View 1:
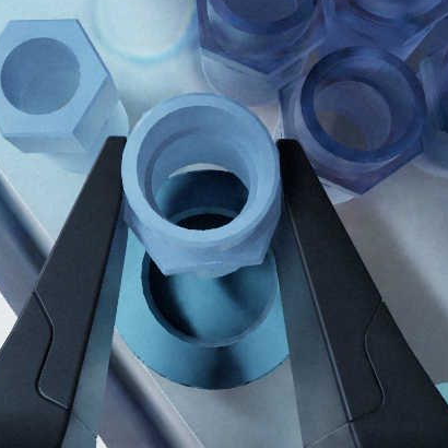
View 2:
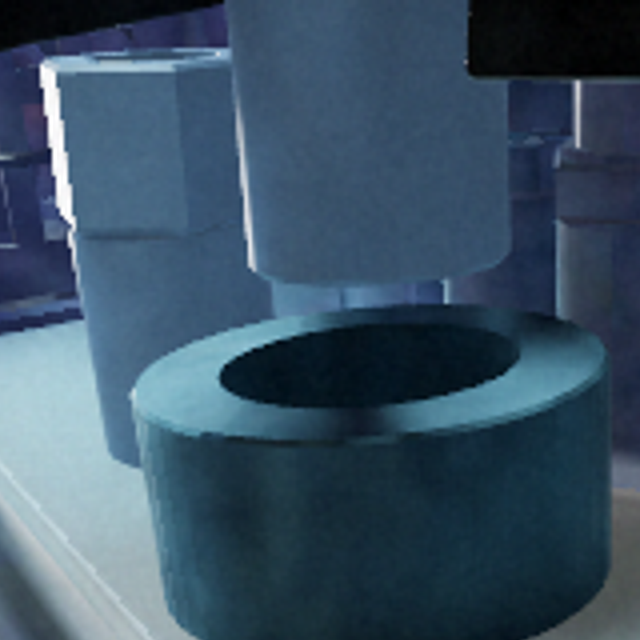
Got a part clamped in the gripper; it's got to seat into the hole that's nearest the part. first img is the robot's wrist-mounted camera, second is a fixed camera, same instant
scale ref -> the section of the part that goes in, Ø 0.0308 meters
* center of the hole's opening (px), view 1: [208, 274]
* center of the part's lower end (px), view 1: [203, 213]
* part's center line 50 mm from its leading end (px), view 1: [200, 173]
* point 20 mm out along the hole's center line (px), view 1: [207, 274]
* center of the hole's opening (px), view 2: [369, 361]
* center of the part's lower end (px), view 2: [380, 263]
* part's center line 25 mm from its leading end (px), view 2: [367, 37]
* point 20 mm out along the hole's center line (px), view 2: [353, 177]
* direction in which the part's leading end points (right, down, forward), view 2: [0.06, 0.92, 0.39]
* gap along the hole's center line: 8 mm
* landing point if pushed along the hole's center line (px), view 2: [385, 328]
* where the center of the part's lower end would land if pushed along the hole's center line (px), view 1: [204, 216]

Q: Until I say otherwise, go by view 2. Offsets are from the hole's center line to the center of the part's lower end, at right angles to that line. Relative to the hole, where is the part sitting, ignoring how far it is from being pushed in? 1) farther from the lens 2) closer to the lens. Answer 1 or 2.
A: 1

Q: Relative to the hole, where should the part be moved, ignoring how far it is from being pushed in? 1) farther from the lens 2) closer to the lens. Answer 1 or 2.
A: 2

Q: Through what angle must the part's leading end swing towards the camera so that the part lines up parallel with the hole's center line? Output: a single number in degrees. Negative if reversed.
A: -2

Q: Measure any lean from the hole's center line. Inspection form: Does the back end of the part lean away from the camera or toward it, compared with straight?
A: The back end leans 2° away from the camera.

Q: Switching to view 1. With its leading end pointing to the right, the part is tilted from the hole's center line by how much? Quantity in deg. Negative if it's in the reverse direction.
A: -1
